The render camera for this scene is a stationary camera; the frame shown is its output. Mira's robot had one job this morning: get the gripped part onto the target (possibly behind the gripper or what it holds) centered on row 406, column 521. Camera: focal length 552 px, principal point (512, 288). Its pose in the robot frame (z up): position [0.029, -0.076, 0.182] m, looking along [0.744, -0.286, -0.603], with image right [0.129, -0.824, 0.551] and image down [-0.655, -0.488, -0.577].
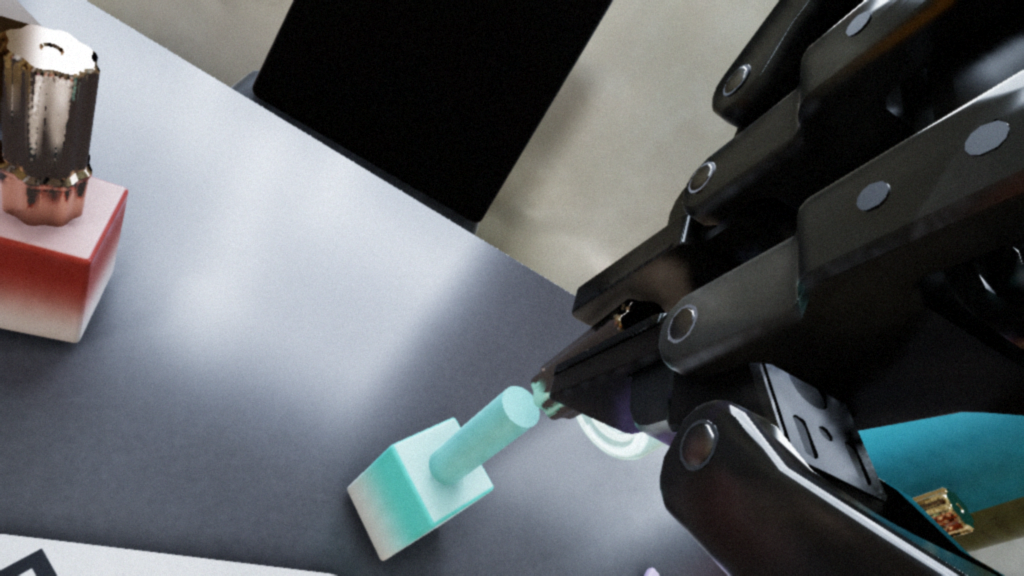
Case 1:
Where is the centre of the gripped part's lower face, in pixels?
(558, 391)
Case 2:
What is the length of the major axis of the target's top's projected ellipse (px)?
46 px
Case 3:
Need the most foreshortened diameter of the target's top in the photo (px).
32 px
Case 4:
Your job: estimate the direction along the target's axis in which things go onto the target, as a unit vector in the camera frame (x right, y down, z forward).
[-0.55, 0.58, 0.60]
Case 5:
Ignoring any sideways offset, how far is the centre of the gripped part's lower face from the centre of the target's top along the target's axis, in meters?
0.0082 m
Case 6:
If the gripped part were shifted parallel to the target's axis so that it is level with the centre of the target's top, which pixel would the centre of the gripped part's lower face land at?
(539, 405)
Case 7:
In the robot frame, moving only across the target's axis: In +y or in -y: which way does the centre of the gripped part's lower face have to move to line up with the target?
+y
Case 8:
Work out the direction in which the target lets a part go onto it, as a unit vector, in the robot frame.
[0.00, 0.00, -1.00]
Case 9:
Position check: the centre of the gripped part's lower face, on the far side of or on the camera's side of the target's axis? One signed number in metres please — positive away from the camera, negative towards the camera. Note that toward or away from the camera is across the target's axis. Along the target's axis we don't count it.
0.0058
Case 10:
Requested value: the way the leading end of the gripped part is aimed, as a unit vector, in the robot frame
[0.32, -0.17, -0.93]
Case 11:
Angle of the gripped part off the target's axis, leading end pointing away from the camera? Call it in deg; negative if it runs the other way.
21
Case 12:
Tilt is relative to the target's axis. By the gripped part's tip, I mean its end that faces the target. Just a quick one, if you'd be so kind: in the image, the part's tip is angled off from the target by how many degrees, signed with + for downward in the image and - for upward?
-2°
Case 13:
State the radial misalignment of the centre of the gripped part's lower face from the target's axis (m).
0.0064 m
